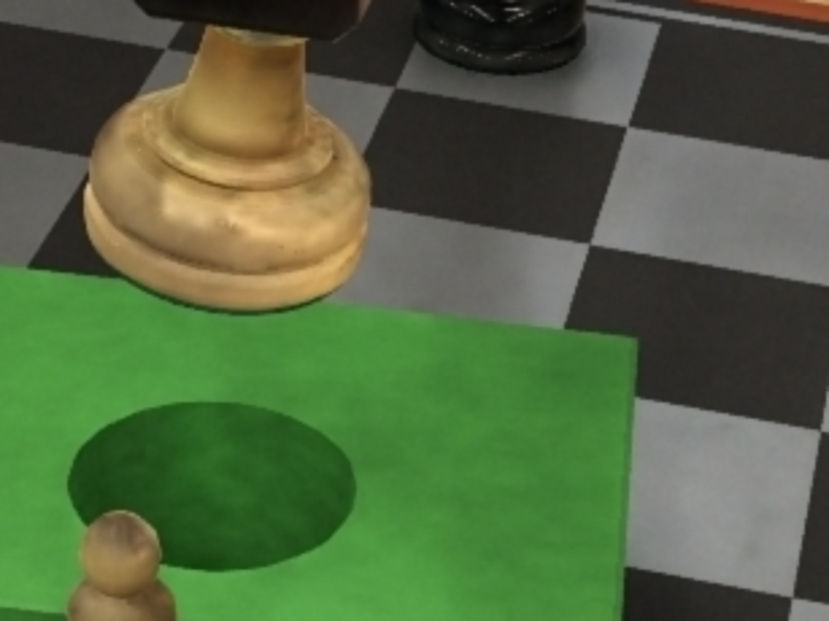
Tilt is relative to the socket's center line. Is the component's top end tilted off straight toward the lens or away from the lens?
Toward the lens, 2 degrees.

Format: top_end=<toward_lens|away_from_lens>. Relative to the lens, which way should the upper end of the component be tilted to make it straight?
top_end=away_from_lens

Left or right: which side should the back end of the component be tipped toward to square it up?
Left

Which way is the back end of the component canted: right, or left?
It's canted right.
